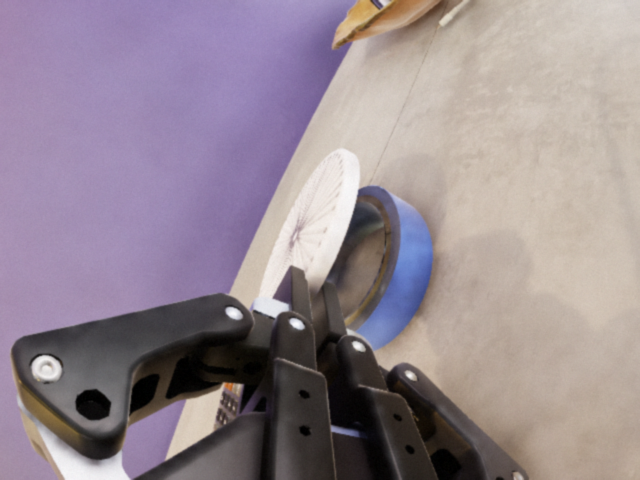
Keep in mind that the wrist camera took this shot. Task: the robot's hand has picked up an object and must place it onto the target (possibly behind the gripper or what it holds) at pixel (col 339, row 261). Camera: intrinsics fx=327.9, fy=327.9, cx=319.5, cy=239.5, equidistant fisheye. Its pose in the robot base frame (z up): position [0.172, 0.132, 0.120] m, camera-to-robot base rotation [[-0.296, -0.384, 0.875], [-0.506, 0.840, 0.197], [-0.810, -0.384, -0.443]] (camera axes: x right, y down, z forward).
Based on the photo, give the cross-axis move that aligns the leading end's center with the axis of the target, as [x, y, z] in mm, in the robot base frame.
[1.2, 2.5, 0.0]

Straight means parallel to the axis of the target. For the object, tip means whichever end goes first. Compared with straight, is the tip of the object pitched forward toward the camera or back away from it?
The tip is pitched forward toward the camera.

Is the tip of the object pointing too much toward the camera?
Yes

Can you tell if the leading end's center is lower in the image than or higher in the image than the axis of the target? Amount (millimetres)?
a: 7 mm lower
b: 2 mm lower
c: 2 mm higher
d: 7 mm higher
c

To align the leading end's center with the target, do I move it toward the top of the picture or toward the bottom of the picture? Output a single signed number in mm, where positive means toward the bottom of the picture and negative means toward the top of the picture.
2

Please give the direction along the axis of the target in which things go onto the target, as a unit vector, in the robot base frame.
[0.00, 0.00, -1.00]

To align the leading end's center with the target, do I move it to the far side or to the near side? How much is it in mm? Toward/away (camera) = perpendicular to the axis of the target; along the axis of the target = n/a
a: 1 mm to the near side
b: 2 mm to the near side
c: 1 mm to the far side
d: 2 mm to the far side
d

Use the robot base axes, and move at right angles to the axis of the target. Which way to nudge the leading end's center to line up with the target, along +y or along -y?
+y

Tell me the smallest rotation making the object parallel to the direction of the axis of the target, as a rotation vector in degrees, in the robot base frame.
[3, -10, 0]
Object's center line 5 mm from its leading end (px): [299, 238]
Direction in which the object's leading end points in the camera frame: [0.88, 0.40, 0.28]
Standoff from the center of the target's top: 23 mm
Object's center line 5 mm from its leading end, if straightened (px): [300, 238]
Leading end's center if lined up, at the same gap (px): [305, 245]
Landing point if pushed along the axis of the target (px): [342, 258]
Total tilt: 10°
